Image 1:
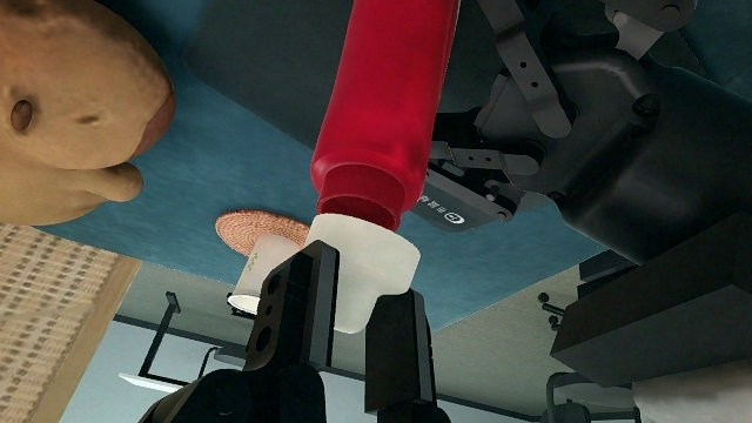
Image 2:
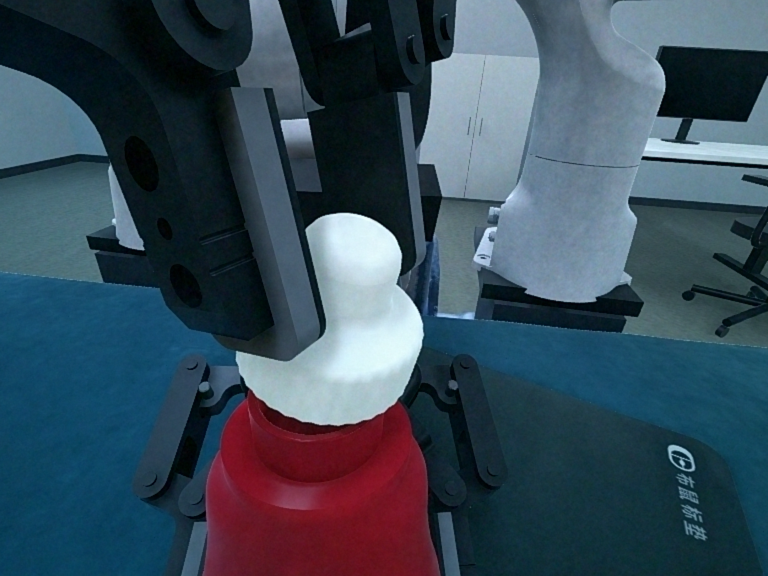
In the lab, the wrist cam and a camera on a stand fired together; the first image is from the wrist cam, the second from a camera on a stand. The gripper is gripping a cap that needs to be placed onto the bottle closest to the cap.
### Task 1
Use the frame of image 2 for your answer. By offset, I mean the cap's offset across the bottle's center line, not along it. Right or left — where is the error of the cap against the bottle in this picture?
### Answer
Right

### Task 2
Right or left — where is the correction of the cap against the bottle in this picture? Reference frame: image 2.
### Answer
Left
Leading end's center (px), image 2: (326, 351)

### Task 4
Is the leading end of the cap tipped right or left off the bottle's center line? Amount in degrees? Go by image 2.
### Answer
11° left

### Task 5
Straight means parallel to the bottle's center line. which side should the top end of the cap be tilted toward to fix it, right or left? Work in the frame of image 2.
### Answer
left
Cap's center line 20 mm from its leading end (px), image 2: (344, 280)
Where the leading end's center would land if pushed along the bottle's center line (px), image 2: (327, 372)

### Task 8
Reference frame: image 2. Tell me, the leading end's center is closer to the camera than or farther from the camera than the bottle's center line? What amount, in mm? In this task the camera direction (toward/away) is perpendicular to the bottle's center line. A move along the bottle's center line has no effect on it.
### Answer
4.5 mm farther

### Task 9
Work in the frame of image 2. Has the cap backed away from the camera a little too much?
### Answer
Yes

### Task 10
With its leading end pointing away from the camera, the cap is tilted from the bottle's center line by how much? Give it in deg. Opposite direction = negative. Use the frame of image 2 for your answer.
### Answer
9

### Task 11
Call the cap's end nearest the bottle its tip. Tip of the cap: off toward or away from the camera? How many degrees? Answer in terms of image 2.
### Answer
Away, 9°
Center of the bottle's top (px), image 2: (318, 386)
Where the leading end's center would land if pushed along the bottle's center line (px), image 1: (370, 222)
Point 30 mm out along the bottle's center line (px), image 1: (339, 299)
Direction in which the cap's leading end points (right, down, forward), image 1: [0.33, -0.89, 0.32]
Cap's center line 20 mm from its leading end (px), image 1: (346, 293)
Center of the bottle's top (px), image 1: (357, 217)
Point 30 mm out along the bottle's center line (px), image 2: (314, 263)
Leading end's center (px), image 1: (367, 238)
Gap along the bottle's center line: 6.2 mm

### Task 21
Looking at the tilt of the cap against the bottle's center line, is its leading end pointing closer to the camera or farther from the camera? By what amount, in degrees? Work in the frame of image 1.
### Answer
11° closer

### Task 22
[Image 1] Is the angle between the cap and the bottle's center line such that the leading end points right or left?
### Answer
Right

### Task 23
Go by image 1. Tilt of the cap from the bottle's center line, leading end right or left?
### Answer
Right
